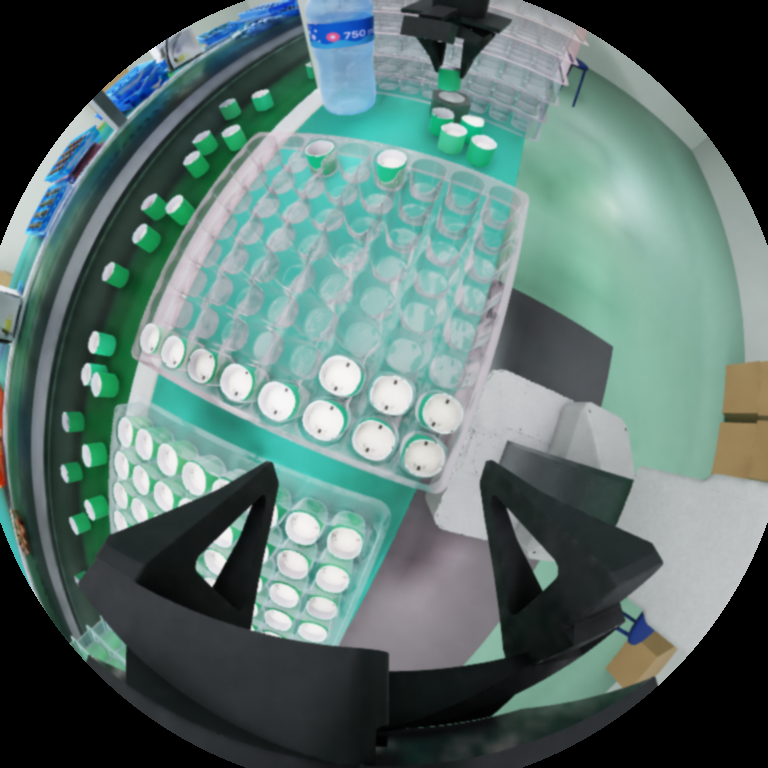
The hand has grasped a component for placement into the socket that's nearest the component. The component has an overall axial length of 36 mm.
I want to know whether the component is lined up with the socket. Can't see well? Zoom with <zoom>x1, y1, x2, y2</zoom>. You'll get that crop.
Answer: <zoom>400, 30, 500, 130</zoom>
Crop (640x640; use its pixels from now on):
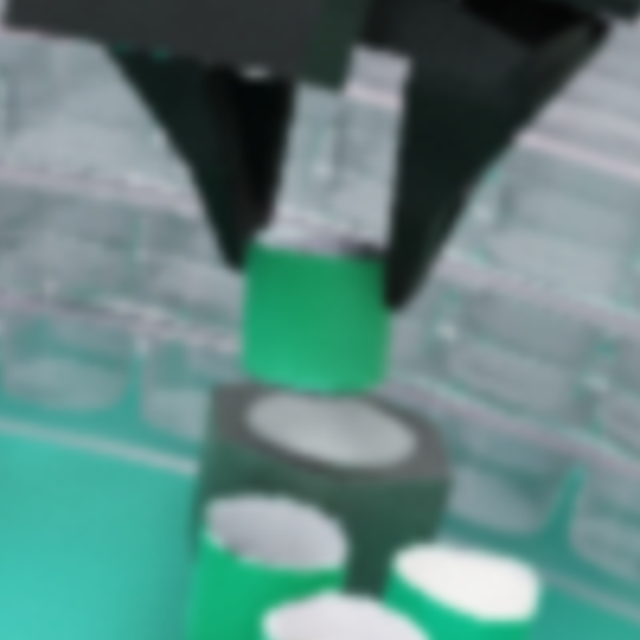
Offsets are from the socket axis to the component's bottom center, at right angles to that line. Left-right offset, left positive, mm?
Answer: 5.5 mm
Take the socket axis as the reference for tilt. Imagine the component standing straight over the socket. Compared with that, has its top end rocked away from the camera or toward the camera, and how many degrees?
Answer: Away from the camera, 13 degrees.
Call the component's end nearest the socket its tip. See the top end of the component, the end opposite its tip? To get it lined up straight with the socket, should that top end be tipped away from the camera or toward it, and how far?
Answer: Toward the camera, 13 degrees.
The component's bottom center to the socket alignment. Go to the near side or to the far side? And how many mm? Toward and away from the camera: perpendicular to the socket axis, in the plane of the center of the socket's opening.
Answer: Hard to tell from this view: somewhere between 6.0 mm to the near side and 9.0 mm to the far side. I'd look again from closer, or from another side.
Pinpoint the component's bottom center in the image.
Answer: [312, 389]
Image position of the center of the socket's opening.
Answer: [331, 427]
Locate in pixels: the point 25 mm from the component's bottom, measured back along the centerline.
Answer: [320, 288]
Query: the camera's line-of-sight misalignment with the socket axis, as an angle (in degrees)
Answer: 63°
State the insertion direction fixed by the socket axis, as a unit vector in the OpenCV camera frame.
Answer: [0.00, 0.05, 1.00]
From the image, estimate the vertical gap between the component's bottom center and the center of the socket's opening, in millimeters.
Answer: 7.7 mm
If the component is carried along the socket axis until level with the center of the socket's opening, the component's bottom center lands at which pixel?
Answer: [306, 416]
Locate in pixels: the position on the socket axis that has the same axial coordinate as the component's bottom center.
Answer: [337, 400]
